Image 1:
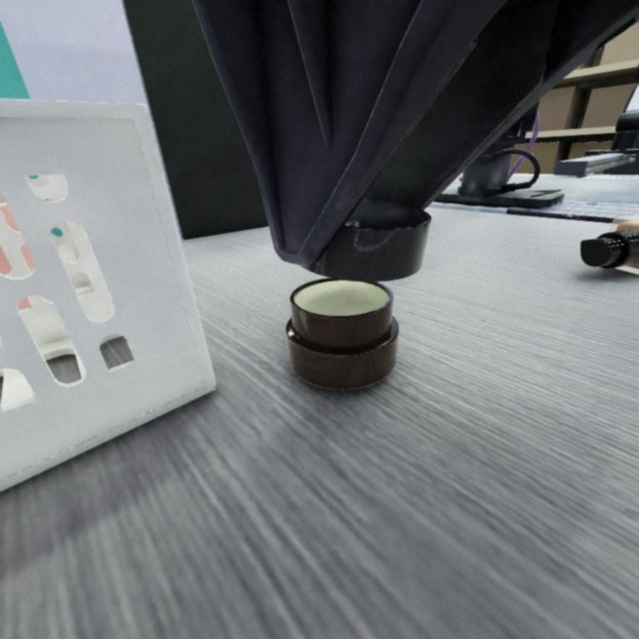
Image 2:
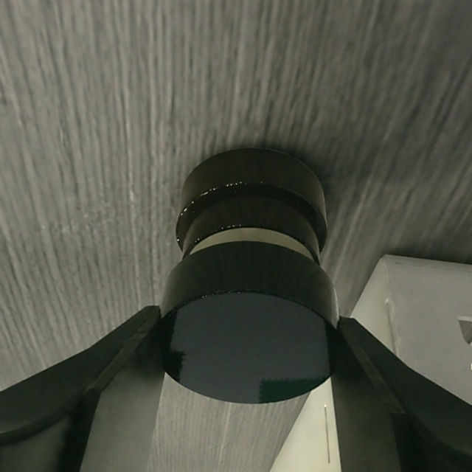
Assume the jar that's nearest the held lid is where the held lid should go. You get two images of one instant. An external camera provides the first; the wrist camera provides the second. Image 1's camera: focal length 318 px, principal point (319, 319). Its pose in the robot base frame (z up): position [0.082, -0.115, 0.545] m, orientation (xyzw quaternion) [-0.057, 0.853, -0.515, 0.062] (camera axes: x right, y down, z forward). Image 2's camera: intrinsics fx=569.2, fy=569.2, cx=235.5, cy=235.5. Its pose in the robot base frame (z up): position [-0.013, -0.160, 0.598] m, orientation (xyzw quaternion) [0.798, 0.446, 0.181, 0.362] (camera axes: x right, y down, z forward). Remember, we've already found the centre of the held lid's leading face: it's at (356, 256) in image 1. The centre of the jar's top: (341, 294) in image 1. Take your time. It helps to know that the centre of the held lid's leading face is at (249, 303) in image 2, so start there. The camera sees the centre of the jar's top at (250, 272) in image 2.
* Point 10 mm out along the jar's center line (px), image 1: (340, 269)
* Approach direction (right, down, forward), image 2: [0.03, -0.74, 0.67]
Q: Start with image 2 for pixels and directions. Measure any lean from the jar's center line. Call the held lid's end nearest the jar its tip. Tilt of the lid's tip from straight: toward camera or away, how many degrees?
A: Away, 5.4°
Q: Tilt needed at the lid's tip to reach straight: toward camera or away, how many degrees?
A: Toward, 5.4°
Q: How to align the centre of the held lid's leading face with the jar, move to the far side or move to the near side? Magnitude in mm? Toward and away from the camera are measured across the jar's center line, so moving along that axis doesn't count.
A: Far side, 7 mm
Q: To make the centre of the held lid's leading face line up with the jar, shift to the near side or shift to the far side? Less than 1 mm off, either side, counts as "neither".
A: Far side
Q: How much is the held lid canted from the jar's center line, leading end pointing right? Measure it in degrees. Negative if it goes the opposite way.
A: 1.0
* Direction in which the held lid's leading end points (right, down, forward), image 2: [0.05, -0.67, 0.74]
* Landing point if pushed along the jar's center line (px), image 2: (250, 256)
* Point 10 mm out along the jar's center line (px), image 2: (249, 300)
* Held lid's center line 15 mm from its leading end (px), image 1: (360, 212)
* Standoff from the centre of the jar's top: 16 mm
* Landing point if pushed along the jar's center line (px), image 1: (356, 298)
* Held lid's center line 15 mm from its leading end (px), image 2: (246, 351)
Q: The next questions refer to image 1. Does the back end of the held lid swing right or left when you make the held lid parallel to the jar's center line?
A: Left
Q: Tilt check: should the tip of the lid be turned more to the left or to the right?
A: right
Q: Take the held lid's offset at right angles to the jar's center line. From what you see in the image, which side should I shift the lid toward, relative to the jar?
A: The left
